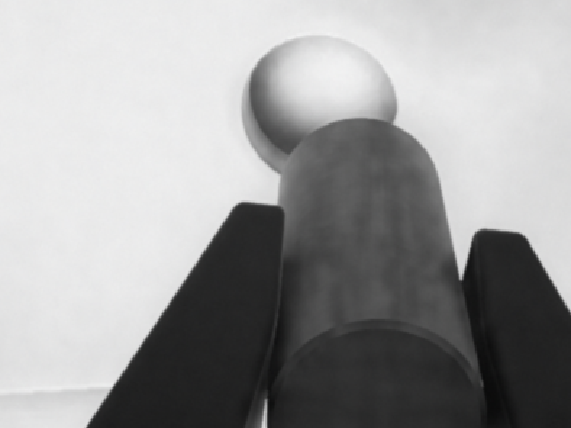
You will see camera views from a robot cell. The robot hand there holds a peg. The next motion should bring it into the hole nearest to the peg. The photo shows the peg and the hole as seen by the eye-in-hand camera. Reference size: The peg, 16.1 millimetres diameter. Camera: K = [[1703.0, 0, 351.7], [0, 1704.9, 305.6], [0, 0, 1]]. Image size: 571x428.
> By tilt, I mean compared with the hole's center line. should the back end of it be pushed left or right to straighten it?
left
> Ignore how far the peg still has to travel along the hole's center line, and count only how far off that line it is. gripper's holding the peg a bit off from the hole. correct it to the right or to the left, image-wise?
to the left
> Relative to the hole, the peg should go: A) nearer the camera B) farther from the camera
A
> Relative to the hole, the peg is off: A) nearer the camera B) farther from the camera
B
